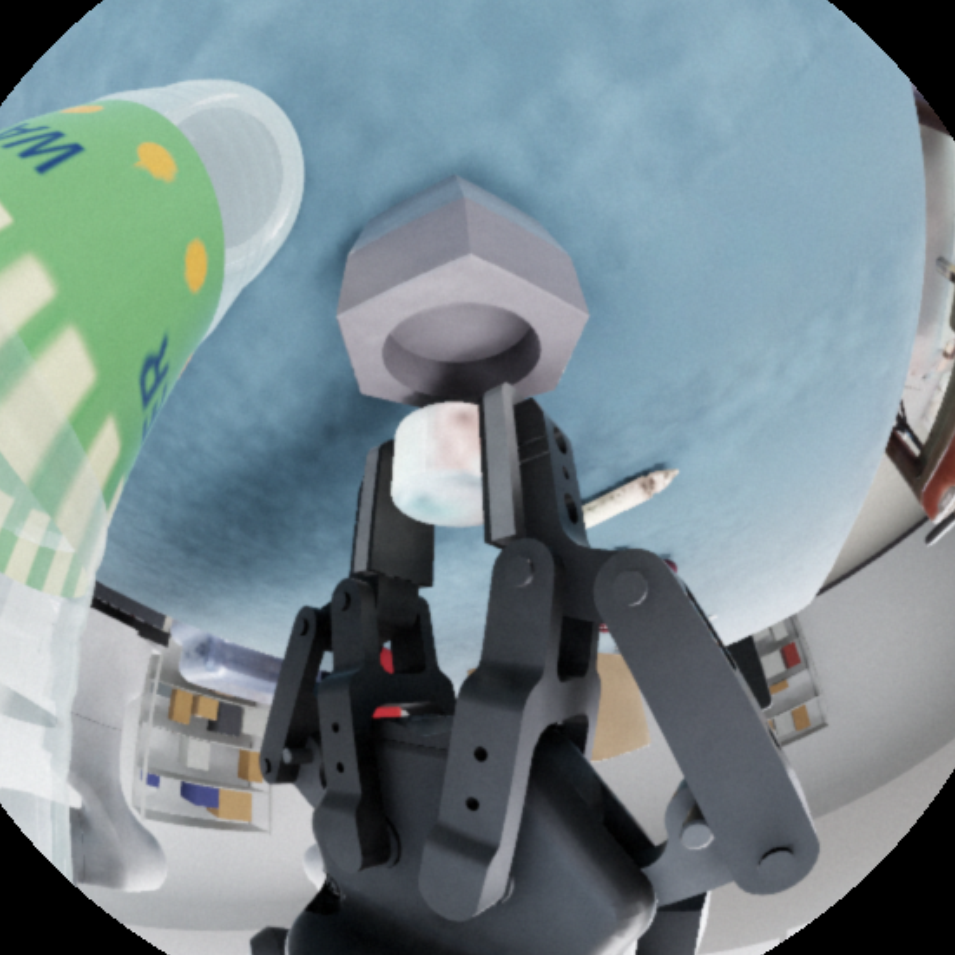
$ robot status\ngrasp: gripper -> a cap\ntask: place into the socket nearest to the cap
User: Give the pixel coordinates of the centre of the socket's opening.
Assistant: (462, 357)
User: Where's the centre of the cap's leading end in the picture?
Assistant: (455, 437)
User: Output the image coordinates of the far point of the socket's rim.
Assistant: (463, 397)
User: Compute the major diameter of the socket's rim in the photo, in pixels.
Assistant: 159
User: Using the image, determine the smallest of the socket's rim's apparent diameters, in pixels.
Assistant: 94
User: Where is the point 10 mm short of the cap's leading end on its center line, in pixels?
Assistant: (454, 470)
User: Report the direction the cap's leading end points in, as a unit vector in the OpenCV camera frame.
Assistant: [0.01, -0.84, 0.54]
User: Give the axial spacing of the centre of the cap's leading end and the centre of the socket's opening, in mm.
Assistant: 8.9
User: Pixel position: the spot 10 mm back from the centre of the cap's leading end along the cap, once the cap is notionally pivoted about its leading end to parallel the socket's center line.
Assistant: (457, 473)
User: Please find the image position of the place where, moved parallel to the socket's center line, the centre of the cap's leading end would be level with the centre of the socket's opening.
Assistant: (454, 408)
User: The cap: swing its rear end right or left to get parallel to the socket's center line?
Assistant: right
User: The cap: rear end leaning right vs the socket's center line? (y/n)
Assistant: no
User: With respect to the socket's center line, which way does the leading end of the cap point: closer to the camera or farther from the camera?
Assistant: farther
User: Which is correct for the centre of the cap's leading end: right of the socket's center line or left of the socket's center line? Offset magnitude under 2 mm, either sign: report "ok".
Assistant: left
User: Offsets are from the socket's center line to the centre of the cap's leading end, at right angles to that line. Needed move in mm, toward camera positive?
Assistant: 23.8 mm
